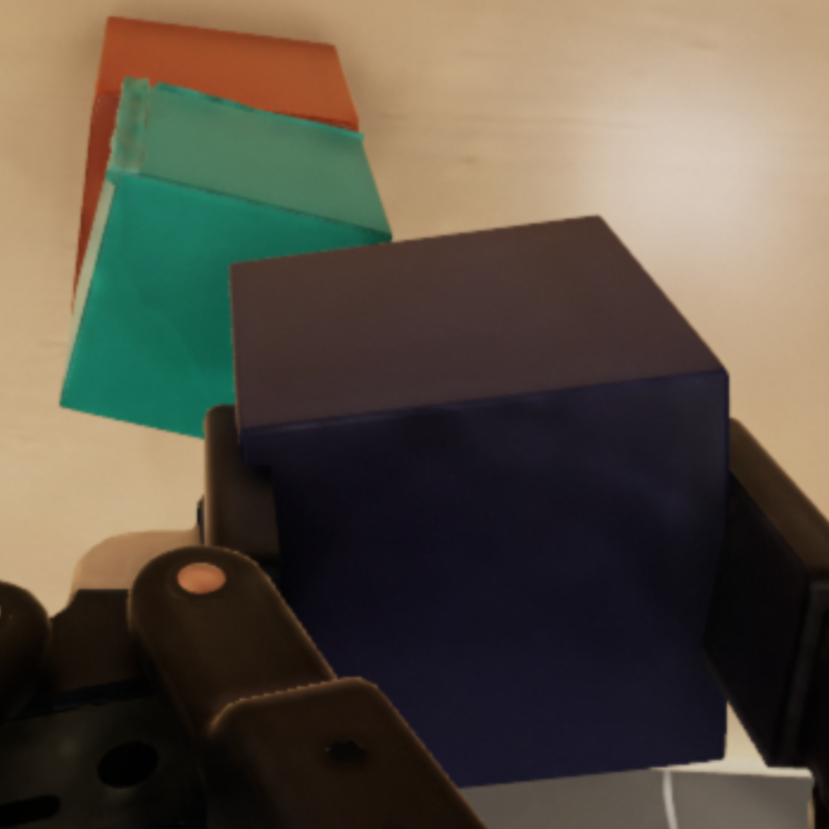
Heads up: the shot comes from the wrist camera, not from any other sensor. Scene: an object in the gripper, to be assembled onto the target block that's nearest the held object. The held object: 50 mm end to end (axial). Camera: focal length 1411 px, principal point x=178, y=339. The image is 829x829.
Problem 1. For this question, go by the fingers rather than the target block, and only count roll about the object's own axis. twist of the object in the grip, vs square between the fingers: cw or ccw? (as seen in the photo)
ccw
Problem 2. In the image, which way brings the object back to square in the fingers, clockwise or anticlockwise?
clockwise
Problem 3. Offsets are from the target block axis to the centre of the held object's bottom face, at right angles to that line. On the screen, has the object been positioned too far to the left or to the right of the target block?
It has been positioned too far to the right.
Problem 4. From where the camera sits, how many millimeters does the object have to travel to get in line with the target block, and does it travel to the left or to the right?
29.1 mm, to the left
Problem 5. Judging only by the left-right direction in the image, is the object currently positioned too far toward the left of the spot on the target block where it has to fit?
No
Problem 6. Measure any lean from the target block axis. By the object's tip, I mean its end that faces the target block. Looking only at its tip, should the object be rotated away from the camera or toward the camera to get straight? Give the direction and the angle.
Toward the camera, 4.5°
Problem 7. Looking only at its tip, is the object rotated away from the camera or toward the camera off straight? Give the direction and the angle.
Away from the camera, 4.5°
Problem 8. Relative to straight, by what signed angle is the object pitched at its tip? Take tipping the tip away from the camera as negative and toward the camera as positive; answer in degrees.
-4.5°
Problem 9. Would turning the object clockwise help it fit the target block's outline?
Yes.
